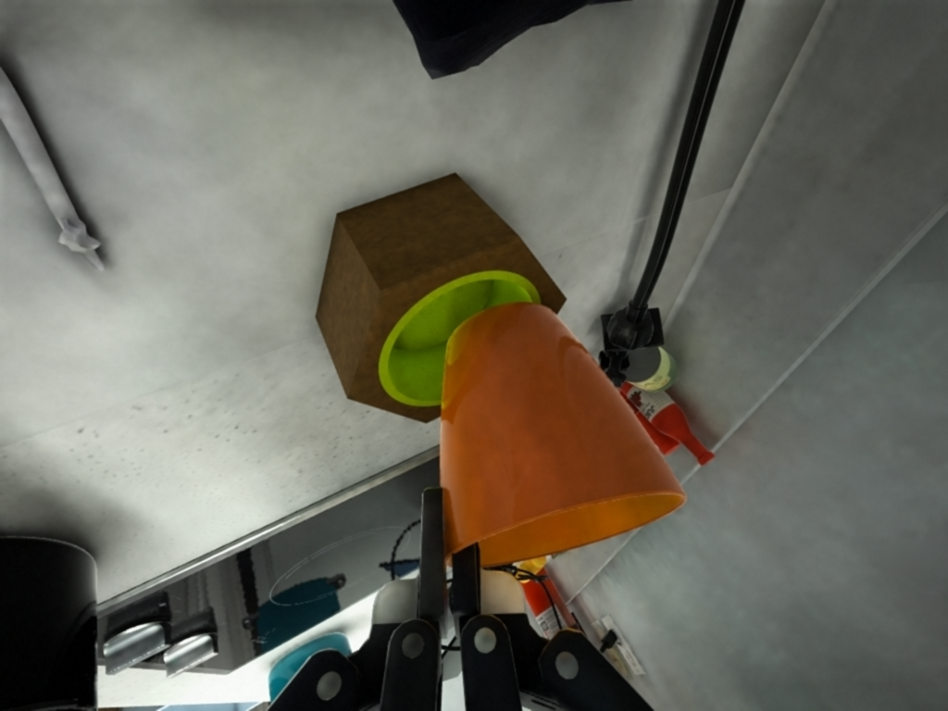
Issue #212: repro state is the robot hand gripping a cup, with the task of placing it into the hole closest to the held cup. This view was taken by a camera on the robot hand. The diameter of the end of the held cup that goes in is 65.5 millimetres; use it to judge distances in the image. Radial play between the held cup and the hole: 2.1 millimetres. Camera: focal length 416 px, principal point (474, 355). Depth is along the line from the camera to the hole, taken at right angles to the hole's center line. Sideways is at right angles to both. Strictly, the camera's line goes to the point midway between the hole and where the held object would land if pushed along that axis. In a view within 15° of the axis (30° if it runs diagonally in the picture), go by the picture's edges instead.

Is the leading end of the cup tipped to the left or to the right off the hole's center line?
right
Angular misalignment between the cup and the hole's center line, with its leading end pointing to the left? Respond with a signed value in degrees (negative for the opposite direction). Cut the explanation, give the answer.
-16.1
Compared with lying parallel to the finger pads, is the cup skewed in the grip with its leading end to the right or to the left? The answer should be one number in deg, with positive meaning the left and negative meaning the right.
8.8
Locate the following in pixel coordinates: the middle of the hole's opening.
(465, 346)
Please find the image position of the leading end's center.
(503, 339)
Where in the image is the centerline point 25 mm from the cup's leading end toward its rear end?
(519, 390)
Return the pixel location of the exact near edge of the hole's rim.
(429, 302)
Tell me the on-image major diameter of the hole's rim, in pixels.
163 px
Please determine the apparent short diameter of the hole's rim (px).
97 px
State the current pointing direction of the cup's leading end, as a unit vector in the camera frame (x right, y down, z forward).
[-0.21, -0.81, 0.55]
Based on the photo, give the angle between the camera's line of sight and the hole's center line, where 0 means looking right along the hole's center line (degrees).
54.0°
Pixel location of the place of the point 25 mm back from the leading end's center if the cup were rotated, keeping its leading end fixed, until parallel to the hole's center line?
(535, 382)
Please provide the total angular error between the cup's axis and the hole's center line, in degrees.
16.2°
